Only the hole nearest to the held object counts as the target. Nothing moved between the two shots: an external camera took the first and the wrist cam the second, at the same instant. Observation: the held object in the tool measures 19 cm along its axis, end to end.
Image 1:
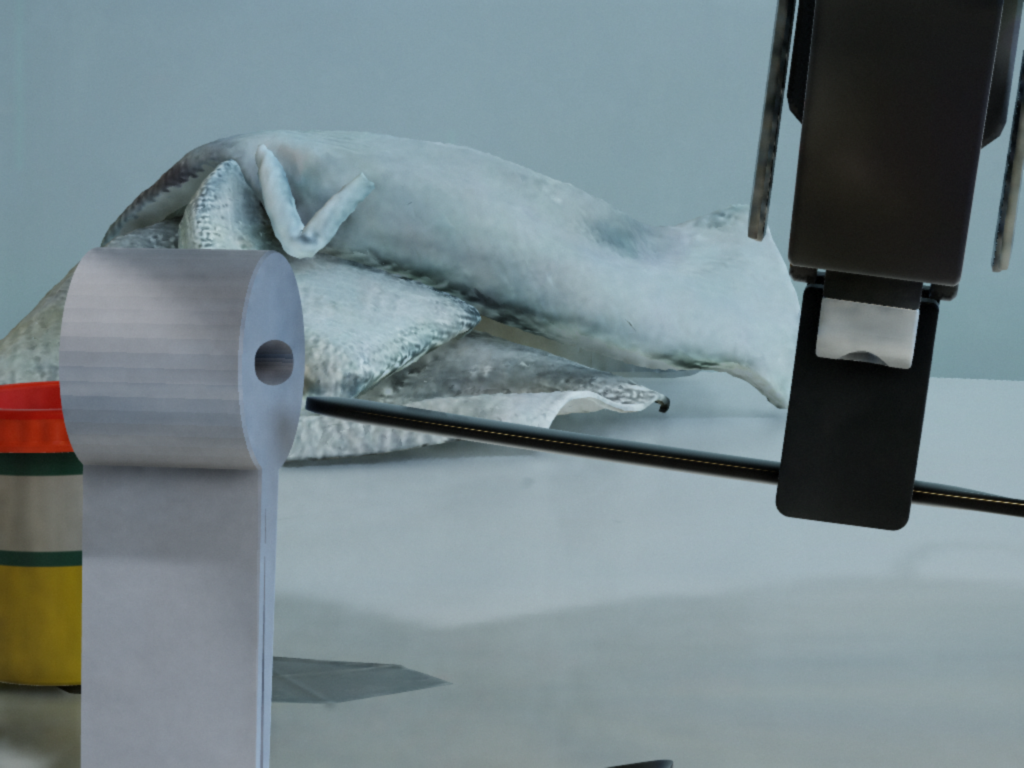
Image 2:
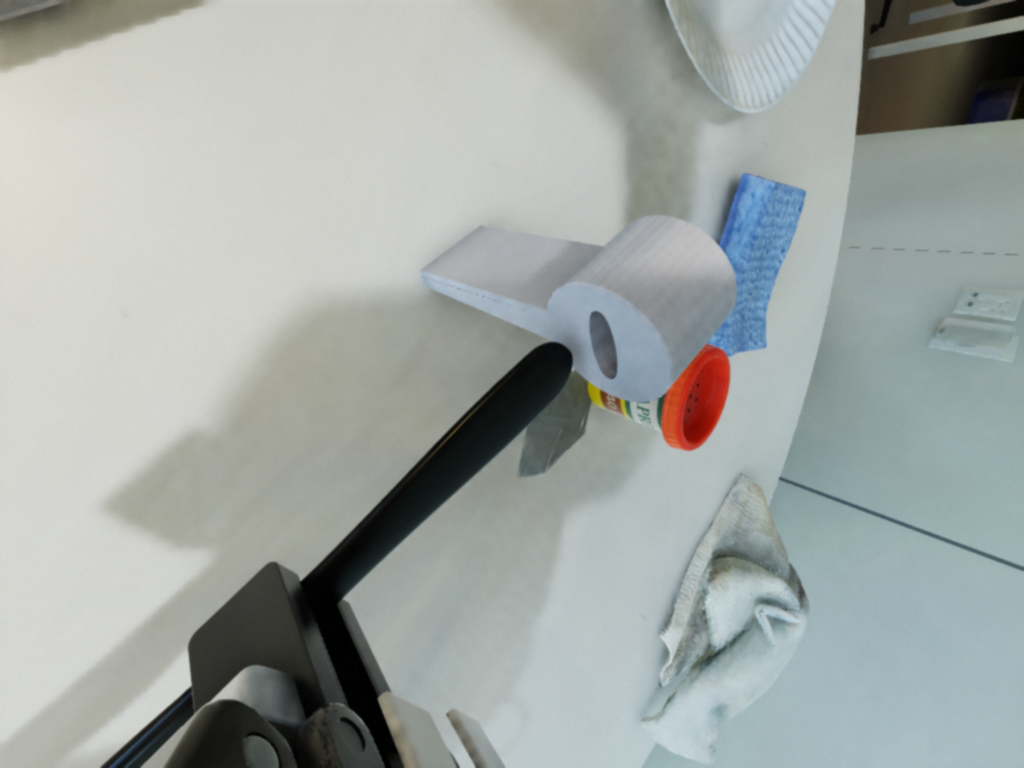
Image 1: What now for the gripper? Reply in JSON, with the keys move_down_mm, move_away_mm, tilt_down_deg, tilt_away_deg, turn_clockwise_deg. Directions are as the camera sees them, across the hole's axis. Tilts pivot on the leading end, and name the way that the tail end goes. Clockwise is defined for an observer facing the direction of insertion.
{"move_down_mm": -6.6, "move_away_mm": 0.1, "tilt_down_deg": -7, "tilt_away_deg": -6, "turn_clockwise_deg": 0}
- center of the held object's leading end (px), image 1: (306, 402)
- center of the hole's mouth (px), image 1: (274, 362)
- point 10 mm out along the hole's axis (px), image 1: (331, 364)
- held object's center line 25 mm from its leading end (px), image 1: (453, 423)
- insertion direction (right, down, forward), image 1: [-0.98, -0.02, 0.22]
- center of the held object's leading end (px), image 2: (569, 352)
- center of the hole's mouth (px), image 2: (603, 347)
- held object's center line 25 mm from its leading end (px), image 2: (499, 419)
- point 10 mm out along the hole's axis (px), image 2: (579, 372)
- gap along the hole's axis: 5.8 mm
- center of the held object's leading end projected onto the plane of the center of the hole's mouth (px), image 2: (582, 338)
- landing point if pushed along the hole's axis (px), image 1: (273, 402)

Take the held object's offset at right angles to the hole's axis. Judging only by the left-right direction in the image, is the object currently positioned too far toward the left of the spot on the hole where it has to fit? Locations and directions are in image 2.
Yes
